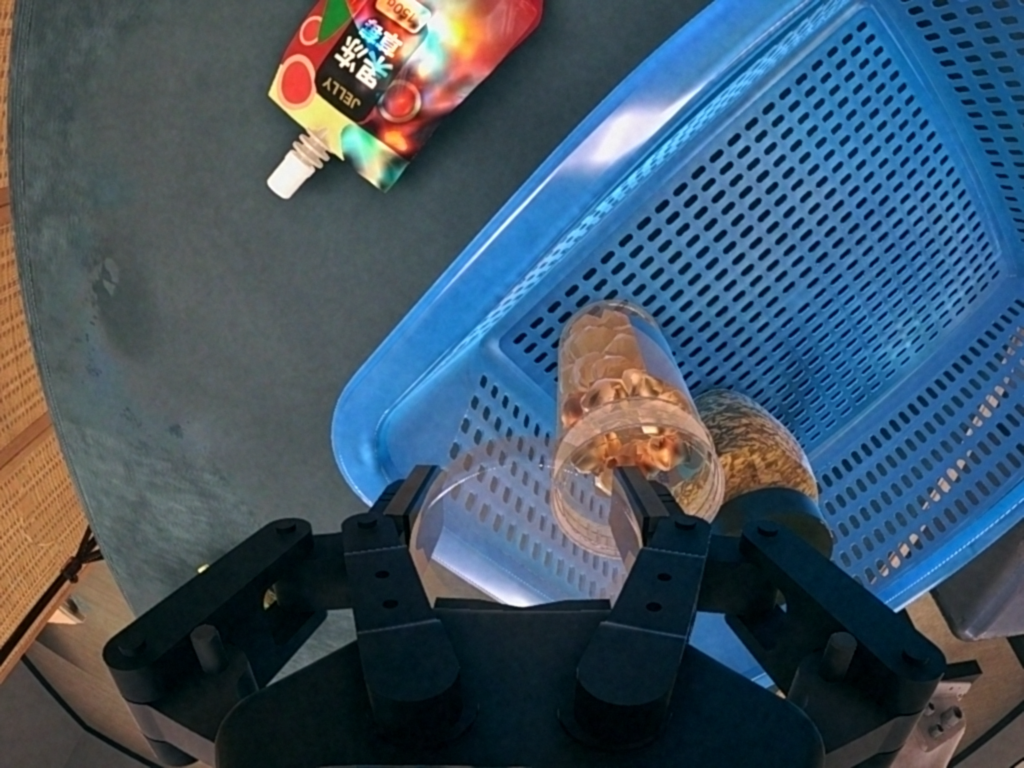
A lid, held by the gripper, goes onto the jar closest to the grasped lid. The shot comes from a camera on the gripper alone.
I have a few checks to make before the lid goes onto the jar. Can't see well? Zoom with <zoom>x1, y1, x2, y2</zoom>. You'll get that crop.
<zoom>280, 208, 840, 768</zoom>
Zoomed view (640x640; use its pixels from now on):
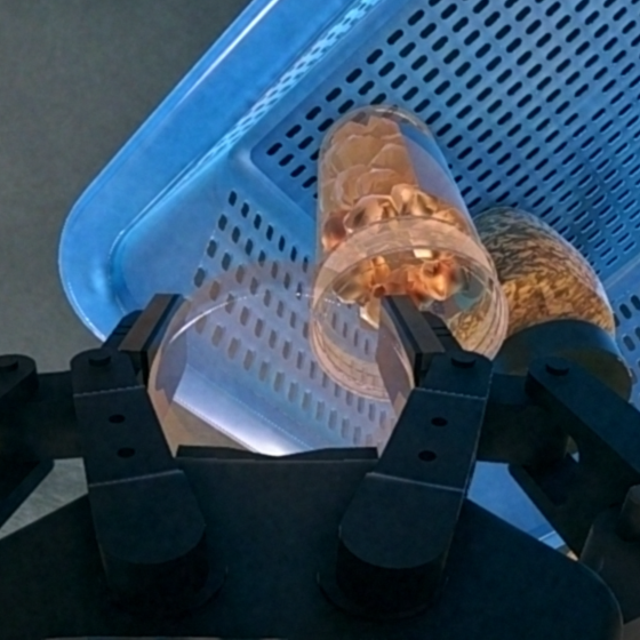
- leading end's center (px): (281, 375)
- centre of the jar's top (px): (410, 332)
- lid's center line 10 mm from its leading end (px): (281, 398)
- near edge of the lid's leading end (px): (267, 260)
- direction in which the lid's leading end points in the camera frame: [0.03, -0.22, 0.97]
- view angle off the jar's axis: 41°
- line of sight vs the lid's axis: 30°
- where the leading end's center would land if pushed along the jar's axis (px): (288, 302)
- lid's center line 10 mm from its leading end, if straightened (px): (278, 407)
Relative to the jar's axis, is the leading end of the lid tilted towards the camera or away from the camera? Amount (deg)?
14° away
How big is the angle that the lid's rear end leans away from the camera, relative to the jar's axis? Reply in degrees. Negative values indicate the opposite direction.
-14
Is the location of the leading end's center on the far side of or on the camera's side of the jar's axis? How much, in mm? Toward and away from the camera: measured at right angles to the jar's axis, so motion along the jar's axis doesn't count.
12.6 mm to the camera's side
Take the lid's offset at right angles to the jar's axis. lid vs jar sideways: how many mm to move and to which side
31.8 mm, right
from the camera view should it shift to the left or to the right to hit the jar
to the right
